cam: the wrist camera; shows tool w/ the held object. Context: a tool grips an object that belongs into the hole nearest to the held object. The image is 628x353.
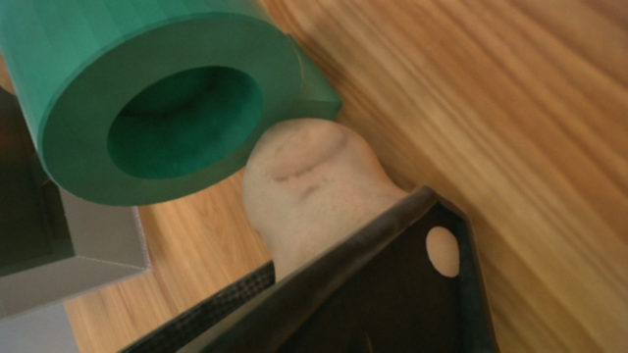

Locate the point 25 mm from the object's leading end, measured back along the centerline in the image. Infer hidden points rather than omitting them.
(328, 213)
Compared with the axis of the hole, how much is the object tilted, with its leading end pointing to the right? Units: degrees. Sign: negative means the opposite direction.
1
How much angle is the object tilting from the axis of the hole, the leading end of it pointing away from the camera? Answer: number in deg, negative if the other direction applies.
-1
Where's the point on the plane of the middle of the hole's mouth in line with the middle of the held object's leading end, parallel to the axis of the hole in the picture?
(272, 124)
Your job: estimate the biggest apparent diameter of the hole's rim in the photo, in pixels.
165 px
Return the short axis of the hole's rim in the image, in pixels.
98 px
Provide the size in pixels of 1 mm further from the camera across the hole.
3.0
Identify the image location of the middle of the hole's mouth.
(192, 128)
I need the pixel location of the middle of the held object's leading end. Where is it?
(274, 128)
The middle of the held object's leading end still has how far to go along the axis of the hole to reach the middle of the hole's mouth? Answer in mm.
1.4 mm
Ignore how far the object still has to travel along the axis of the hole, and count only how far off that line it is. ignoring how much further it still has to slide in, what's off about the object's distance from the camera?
it's too far
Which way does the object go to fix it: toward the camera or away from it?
Toward the camera, 14.7 mm.
